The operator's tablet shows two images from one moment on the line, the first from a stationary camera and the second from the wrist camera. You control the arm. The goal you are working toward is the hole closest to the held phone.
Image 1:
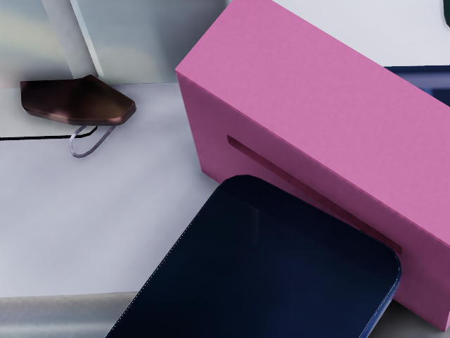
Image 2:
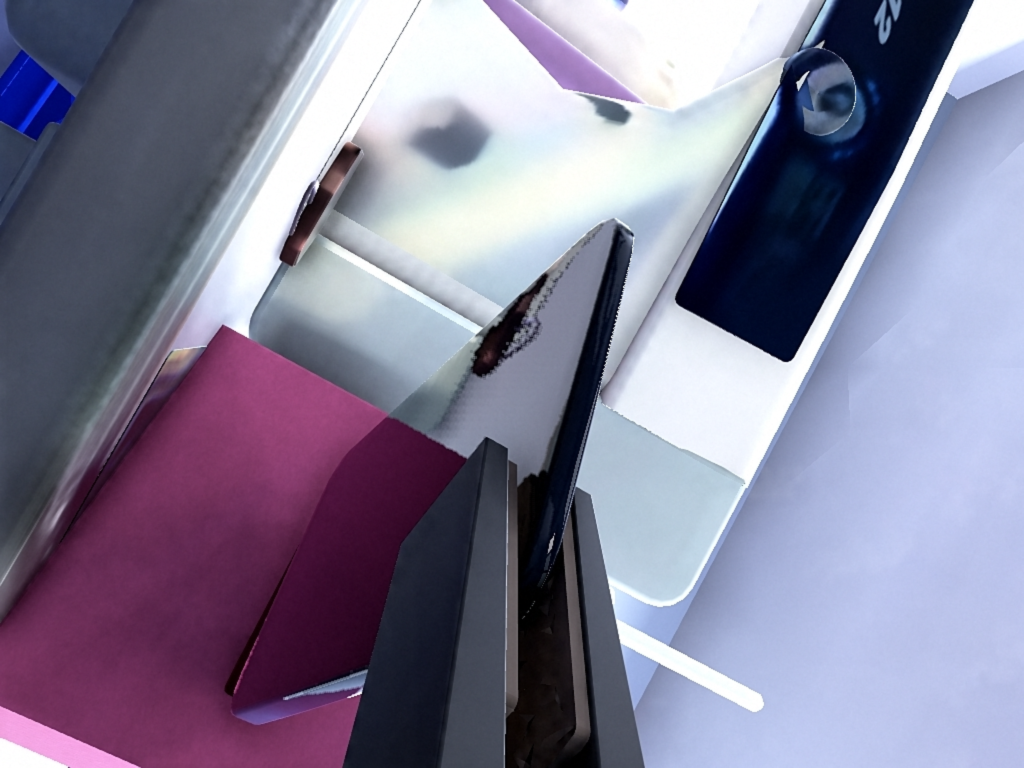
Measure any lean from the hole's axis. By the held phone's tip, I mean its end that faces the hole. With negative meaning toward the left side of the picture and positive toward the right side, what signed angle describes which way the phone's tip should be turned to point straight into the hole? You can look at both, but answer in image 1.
+2°
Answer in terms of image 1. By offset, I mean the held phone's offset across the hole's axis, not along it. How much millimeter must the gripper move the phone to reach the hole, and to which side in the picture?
8 mm to the left
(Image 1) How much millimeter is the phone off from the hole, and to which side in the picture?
8 mm to the right
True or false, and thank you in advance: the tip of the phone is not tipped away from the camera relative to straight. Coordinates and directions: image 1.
False
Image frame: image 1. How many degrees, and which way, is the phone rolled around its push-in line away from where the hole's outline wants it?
4° counterclockwise.
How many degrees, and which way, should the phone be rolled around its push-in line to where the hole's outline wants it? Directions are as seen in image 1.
4° clockwise.
